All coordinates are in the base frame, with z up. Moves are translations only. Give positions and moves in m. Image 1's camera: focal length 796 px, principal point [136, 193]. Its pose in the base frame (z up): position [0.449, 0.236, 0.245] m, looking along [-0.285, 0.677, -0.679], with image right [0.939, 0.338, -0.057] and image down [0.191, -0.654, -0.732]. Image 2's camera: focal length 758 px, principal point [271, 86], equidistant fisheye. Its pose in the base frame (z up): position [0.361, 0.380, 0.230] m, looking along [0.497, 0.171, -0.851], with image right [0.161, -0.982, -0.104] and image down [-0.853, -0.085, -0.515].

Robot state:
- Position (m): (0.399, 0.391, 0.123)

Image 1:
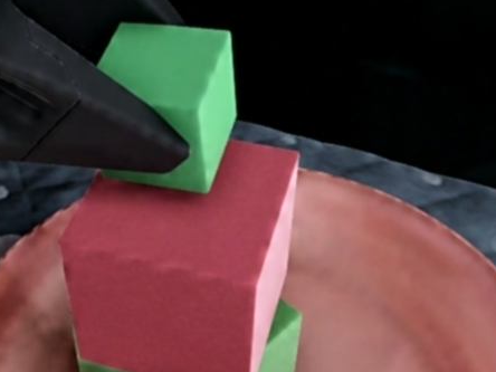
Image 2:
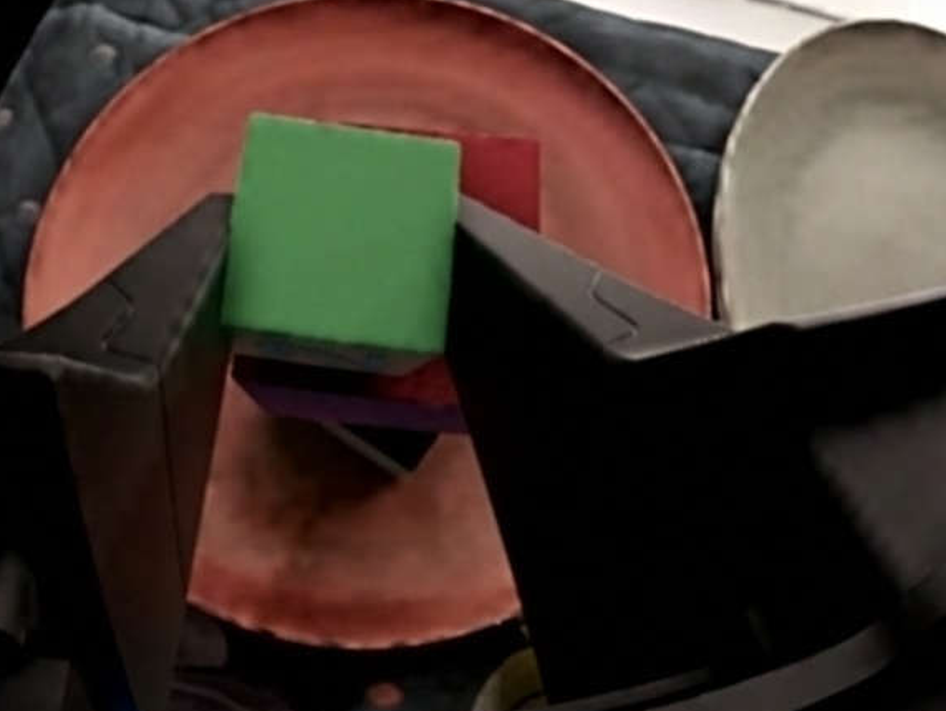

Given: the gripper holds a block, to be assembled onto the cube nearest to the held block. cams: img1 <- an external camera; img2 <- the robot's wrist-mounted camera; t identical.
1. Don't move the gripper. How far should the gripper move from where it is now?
(0.000, 0.000, 0.000)

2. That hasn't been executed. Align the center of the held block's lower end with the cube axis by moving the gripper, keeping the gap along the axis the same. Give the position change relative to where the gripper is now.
(0.007, -0.011, 0.000)
